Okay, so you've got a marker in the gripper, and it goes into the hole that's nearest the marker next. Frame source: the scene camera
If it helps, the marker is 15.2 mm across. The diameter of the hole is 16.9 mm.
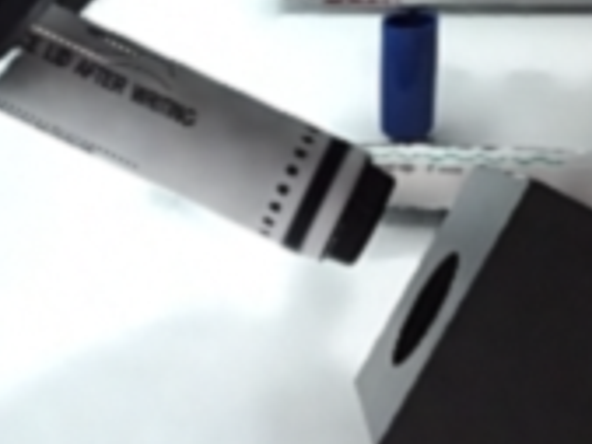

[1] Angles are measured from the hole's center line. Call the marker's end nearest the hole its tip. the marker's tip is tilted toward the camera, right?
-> yes

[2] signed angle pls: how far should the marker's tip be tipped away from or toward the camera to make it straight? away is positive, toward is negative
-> +5°

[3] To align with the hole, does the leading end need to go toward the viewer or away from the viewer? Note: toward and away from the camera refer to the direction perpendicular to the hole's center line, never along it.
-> Away

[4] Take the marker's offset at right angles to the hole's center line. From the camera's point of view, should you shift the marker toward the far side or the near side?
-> The far side

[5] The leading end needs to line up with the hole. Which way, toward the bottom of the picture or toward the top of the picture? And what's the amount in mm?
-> 6.7 mm down

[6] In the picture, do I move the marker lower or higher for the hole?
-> Move it lower in the picture.

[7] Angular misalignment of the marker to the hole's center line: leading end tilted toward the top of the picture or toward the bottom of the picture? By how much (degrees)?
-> 2° up

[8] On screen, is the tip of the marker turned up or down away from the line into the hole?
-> up
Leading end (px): (375, 224)
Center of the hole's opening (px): (424, 309)
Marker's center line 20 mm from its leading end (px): (231, 155)
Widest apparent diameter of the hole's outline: 129 px
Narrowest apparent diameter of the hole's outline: 27 px
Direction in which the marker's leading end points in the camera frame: [0.90, 0.44, -0.04]
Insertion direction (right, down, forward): [0.89, 0.45, 0.05]
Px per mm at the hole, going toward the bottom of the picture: 7.7
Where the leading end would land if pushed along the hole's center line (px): (458, 266)
